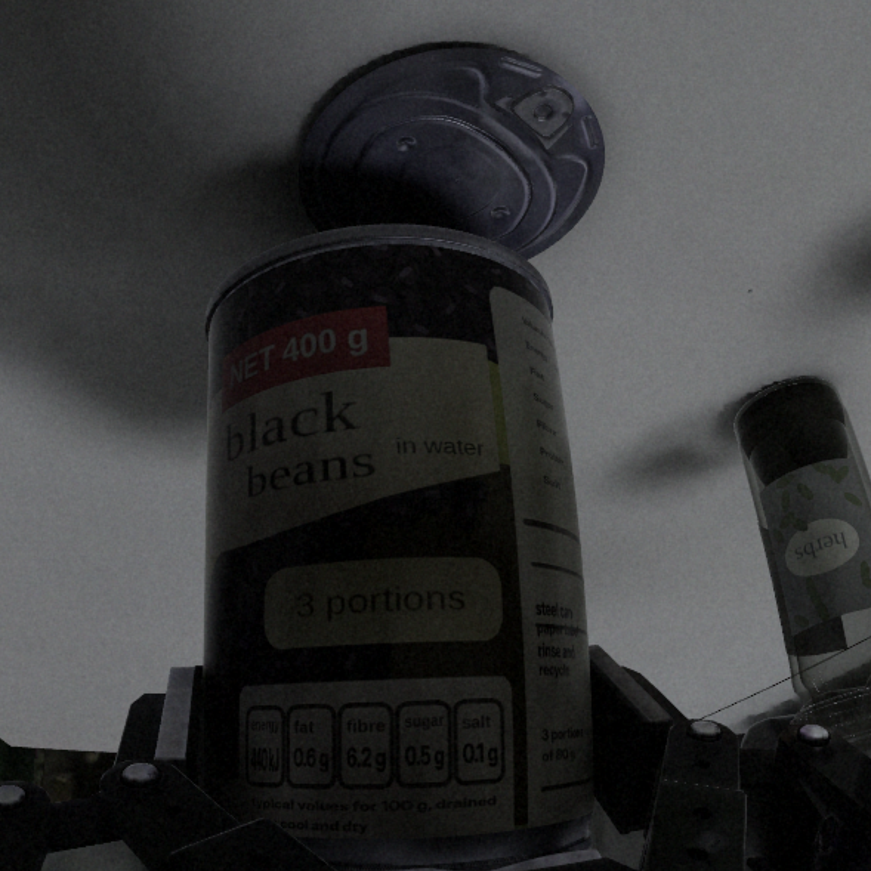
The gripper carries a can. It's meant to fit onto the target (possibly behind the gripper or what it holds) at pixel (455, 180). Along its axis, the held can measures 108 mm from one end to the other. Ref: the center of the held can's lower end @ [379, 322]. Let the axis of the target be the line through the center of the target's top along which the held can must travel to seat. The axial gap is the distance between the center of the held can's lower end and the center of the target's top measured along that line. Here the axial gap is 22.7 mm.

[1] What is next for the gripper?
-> Swing the can's tail end 3 degrees right and 10 degrees to the near side, pivoting on its leading end. Move the can 21.5 mm right and 16.7 mm to the near side. Then slide it straight on.

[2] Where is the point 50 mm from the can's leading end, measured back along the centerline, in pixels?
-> [392, 551]

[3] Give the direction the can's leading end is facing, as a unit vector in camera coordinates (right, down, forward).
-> [0.01, -0.96, 0.29]

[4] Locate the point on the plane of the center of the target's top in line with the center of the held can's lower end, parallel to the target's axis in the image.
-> [370, 247]

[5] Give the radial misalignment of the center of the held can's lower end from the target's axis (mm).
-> 27.2 mm
